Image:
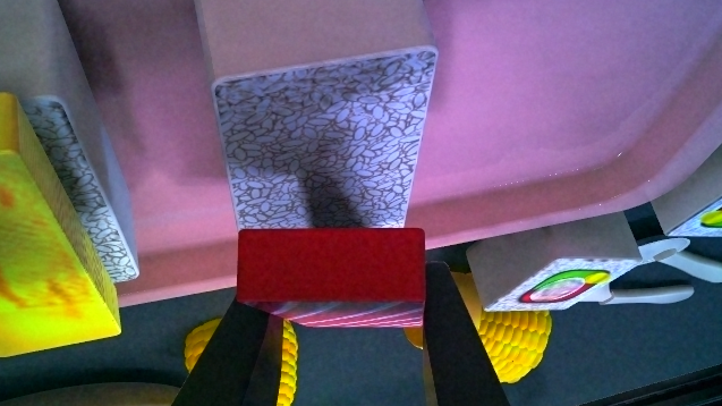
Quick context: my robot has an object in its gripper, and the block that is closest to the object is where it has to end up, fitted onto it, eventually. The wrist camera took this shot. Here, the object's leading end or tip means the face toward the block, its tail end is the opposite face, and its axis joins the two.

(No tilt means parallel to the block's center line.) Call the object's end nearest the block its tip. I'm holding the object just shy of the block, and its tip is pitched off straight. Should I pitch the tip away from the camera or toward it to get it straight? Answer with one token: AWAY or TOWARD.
AWAY

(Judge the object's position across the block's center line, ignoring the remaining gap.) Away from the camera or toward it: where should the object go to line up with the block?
Away from it

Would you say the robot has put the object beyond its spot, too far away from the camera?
No

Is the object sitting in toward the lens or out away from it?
in

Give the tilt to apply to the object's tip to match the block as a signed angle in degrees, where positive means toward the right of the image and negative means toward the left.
-14°

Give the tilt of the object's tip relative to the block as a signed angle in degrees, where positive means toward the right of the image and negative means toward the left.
+14°
